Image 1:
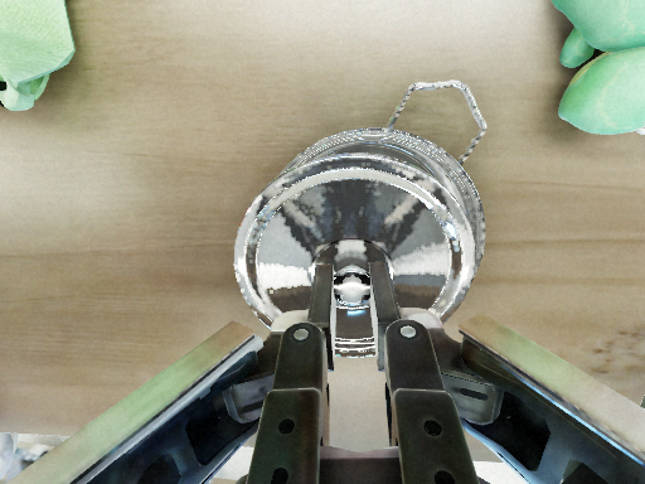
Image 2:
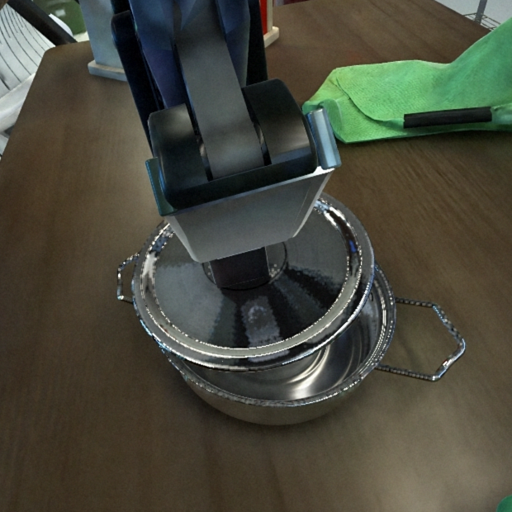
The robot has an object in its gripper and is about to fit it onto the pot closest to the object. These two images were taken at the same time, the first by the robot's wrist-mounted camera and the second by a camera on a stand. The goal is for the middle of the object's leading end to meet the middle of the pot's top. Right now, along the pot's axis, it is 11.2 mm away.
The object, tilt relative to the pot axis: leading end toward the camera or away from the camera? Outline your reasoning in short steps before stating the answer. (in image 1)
Leading end at (351,270)
10 mm back along its center line: (351,284)
If it were straight, that would be at (351,281)
The difference has a component of 3.1 px away from the camera
At about 2.25 px/mm, that's 3.1 / 2.25 = 1.4 mm
Its back end leans asin(1.4 / 10) = 8° that way, so its leading end points toward the camera
So: Toward

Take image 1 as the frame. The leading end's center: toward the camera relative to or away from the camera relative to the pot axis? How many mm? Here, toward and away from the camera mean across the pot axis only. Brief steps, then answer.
Image 1: leading end at (351,270), pot at (368,246)
Image 2: leading end at (245,261), pot at (265,290)
Let g be the gap along the axis, d the offset away from image 1's camera, and s the offset to the right in image 1
s ≈ -8.1 mm
In image 1 it looks 9.1 mm out along the axis: 0.38 g + 0.92 d + 0.07 s = 9.1
In image 2 it looks 11.7 mm out along the axis: 0.63 g - 0.22 d - 0.74 s = 11.7
Solving: g = 11.1 mm, d = 5.9 mm
So: Away, 5.9 mm

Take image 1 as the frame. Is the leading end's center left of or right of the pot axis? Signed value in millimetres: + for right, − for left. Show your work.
Leading end at (351,270), pot at (368,246)
Gap along the axis ≈ 11.2 mm
Pushed straight on, it lands at (351,259)
Its miss has a component of 18.1 px left
Scale that way ≈ 2.24 px/mm
Offset = 18.1 / 2.24 = 8.1 mm
So: -8.1

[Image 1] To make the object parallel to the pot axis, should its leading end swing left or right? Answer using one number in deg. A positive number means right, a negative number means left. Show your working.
Leading end at (351,270)
10 mm back along its center line: (351,284)
If it were straight, that would be at (351,281)
The difference has a component of 0.1 px right
At about 2.54 px/mm, that's 0.1 / 2.54 = 0.0 mm
Its back end leans asin(0.0 / 10) = 0° that way
So: 0
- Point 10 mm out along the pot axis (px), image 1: (369,255)
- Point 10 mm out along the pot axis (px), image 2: (264,274)
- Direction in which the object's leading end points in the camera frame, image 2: [0.28, 0.71, 0.65]
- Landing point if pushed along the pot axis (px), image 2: (246,279)
